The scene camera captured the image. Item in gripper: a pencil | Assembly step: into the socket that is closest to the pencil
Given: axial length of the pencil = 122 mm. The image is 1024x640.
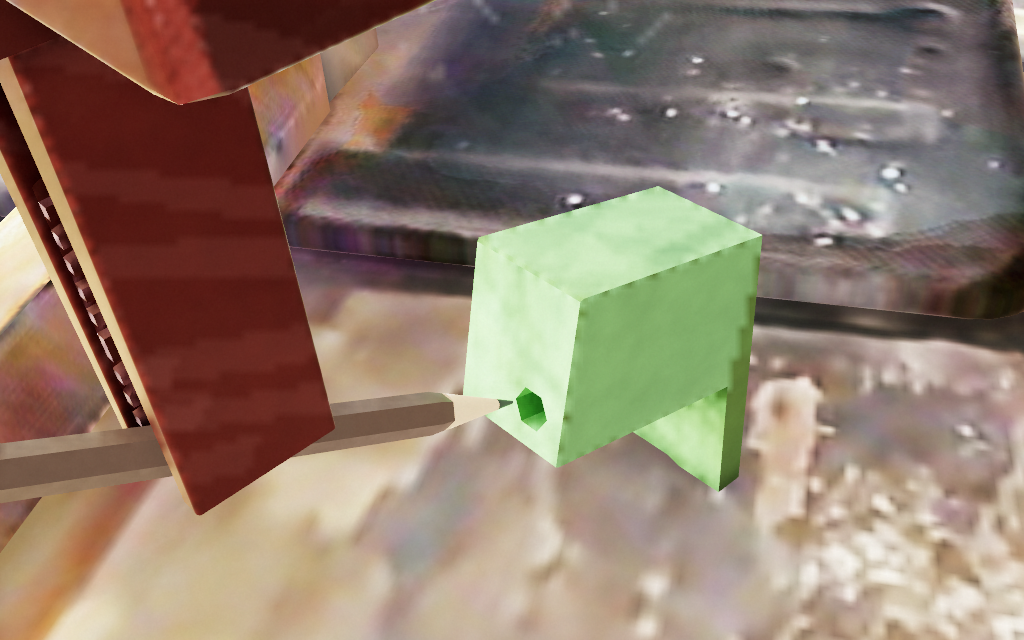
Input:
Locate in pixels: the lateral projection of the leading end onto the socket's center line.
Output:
[517, 415]

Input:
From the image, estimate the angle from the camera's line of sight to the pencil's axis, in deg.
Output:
46

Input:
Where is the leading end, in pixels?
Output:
[511, 402]

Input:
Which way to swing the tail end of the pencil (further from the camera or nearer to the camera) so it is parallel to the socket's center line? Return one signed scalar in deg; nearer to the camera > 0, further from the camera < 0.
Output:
-9

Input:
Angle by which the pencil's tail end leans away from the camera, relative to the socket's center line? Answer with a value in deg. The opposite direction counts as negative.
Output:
-9

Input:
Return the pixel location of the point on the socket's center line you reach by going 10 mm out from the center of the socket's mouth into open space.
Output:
[488, 427]

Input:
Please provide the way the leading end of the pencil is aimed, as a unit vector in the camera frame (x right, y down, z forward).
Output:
[0.71, -0.05, 0.70]

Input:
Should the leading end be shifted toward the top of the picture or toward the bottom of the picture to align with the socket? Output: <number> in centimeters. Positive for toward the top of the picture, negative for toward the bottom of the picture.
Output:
-0.25

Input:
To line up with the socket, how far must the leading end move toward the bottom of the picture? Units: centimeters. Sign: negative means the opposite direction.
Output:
0.25

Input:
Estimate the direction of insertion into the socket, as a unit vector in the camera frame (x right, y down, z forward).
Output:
[0.74, -0.26, 0.62]

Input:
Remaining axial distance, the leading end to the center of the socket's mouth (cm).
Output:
0.33 cm

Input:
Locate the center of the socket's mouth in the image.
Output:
[531, 409]

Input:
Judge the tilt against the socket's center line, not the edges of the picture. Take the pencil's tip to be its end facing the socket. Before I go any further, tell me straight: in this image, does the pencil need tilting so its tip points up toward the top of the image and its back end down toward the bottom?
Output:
Yes

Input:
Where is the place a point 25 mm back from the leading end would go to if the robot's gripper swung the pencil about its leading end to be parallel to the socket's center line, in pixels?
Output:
[397, 449]

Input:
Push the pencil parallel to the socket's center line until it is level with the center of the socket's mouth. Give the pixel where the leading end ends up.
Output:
[525, 396]

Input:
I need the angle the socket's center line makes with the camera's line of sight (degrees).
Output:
53

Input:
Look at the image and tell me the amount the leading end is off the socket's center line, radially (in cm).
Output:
0.25
